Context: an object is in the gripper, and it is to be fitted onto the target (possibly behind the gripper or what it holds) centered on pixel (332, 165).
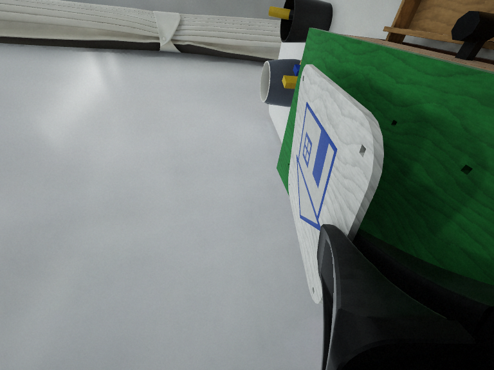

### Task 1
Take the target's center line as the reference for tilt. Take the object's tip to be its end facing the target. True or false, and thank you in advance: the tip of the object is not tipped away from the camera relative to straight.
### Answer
True
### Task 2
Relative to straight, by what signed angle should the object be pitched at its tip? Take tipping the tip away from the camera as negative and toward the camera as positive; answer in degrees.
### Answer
-12°
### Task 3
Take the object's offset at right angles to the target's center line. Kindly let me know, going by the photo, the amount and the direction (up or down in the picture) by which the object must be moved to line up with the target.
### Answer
Up, 8.0 mm
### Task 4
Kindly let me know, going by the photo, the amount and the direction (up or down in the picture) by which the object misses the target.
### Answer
Down, 8.0 mm
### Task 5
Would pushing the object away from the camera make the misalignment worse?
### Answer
No
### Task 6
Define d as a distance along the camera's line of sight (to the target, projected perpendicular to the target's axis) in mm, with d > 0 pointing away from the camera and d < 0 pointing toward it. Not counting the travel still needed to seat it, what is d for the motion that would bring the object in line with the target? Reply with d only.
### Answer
19.1
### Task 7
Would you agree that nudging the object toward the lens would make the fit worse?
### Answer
Yes
